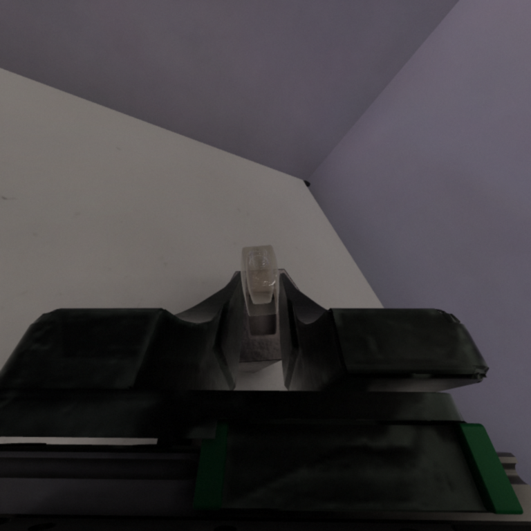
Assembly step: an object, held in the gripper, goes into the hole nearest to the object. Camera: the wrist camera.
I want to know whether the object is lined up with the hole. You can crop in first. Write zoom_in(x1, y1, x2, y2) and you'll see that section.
zoom_in(200, 240, 320, 360)
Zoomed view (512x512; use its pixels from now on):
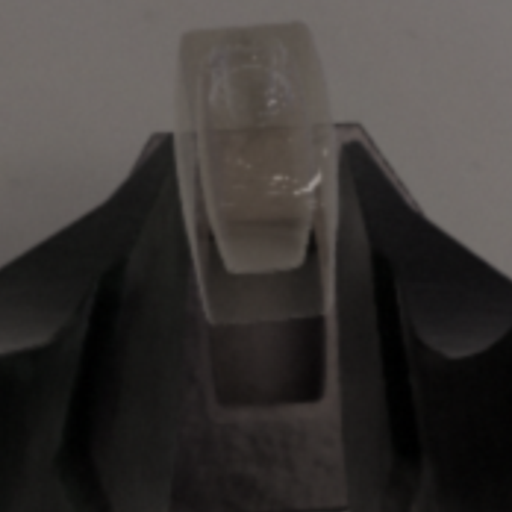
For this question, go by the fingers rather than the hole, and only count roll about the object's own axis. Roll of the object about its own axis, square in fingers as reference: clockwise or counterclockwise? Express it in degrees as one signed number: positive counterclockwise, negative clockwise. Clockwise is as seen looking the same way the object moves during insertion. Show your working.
Across its leading end, its midline runs from (195, 231) to (325, 219)
Square in the fingers, that would run from (195, 225) to (325, 225)
So it's rolled about 6° counterclockwise
Answer: 6
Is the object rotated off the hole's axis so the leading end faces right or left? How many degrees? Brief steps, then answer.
Leading end at (260, 225)
30 mm back along its center line: (253, 127)
If it were straight, that would be at (259, 183)
The difference has a component of 6.4 px left
At about 7.53 px/mm, that's 6.4 / 7.53 = 0.8 mm
Its back end leans asin(0.8 / 30) = 2° that way, so its leading end points right
Answer: 2 degrees right
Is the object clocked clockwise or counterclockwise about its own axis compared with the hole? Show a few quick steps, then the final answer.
Across its leading end, its midline runs from (195, 231) to (325, 219)
Matched to the hole, that would run from (195, 229) to (325, 221)
So it's rolled about 2° counterclockwise
Answer: Counterclockwise
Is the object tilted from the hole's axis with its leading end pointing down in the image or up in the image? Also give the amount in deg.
15 degrees down
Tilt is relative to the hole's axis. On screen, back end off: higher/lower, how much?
Higher, 15°
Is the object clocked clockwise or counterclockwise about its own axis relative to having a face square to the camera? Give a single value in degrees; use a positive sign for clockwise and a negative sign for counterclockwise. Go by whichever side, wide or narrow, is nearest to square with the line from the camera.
-1
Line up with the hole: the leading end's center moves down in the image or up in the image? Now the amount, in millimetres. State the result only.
10.5 mm down
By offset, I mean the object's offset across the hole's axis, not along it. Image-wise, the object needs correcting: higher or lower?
Lower
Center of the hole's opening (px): (265, 309)
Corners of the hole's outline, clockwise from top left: (203, 223), (317, 216), (331, 401), (210, 408)
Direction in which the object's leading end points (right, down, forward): [0.02, 0.54, 0.84]
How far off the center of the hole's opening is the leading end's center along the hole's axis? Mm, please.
Hard to tell when looking along the axis: roughly 19 to 38 mm. A look from the side would settle it.
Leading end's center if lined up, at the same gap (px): (265, 291)
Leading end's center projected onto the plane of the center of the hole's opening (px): (261, 253)
